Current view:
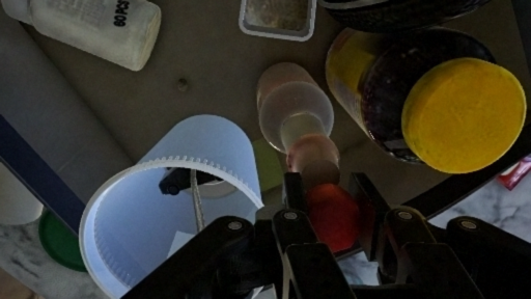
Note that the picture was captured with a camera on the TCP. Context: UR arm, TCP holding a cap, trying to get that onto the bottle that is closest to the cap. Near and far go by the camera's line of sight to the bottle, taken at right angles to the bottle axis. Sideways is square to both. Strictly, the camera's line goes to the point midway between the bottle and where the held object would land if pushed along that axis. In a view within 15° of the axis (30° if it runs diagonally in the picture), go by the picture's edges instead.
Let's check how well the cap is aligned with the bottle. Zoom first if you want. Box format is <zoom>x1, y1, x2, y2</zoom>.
<zoom>270, 150, 390, 270</zoom>
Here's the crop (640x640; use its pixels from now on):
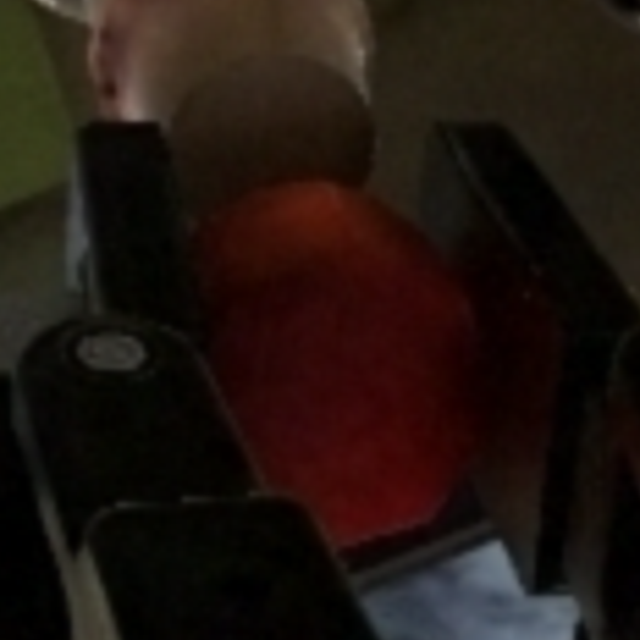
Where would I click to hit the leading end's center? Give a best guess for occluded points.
[297, 321]
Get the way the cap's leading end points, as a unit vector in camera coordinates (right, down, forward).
[-0.03, -0.29, 0.96]
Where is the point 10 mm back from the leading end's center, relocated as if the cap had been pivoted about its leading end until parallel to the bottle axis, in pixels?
[322, 389]
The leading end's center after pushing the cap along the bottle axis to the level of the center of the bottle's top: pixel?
[274, 258]
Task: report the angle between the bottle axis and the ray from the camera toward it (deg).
28°
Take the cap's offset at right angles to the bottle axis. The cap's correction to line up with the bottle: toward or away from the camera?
Toward
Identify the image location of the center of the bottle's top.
[271, 151]
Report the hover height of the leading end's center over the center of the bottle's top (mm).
10.4 mm
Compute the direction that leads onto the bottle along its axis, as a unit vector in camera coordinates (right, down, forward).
[-0.04, -0.37, 0.93]
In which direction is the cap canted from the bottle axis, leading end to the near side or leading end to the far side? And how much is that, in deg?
far side, 5°
